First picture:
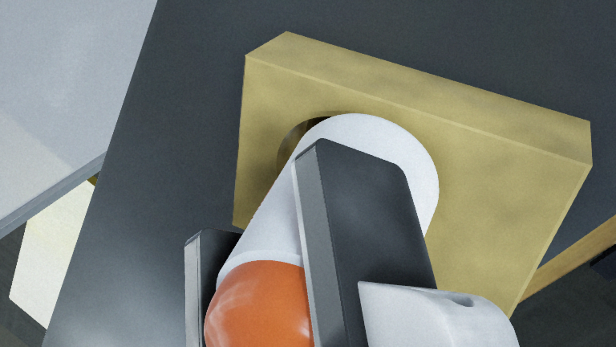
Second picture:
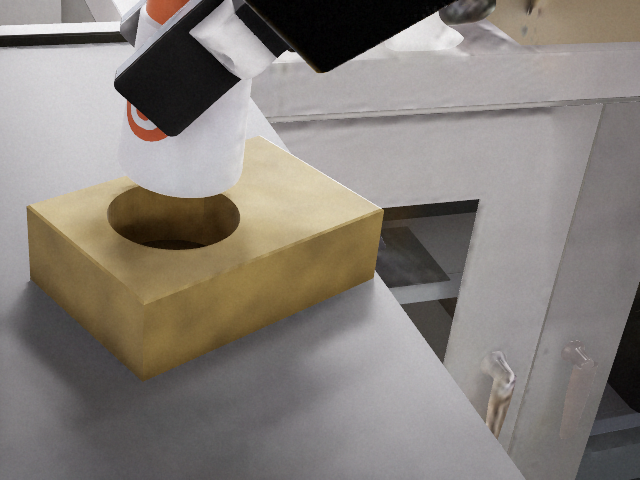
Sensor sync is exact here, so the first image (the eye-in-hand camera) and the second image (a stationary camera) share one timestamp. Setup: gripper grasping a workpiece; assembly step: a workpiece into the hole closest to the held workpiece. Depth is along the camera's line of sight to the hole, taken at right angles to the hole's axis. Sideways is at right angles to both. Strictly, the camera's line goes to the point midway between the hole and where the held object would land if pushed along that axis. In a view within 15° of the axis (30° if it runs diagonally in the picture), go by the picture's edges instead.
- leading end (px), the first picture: x=365, y=175
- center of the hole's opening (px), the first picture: x=338, y=181
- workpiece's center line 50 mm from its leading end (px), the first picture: x=284, y=340
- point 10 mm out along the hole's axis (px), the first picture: x=323, y=200
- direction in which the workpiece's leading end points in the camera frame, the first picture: [0.35, -0.54, 0.76]
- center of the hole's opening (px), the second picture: x=174, y=214
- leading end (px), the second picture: x=179, y=169
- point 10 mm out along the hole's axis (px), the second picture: x=175, y=182
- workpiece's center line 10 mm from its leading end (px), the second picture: x=183, y=138
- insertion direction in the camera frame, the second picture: [-0.10, 0.85, 0.52]
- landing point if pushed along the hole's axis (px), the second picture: x=178, y=192
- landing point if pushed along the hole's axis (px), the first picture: x=375, y=161
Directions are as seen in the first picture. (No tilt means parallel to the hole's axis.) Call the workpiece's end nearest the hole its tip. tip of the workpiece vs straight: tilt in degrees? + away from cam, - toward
-2°
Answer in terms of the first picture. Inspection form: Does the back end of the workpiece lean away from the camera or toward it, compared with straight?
The back end leans 2° away from the camera.
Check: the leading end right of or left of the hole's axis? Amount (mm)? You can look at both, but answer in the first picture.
right, 5 mm
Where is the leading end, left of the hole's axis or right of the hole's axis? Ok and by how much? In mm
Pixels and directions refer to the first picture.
right, 5 mm
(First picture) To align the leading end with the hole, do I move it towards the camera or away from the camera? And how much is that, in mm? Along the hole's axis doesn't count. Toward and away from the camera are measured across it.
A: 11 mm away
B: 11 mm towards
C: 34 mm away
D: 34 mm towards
A
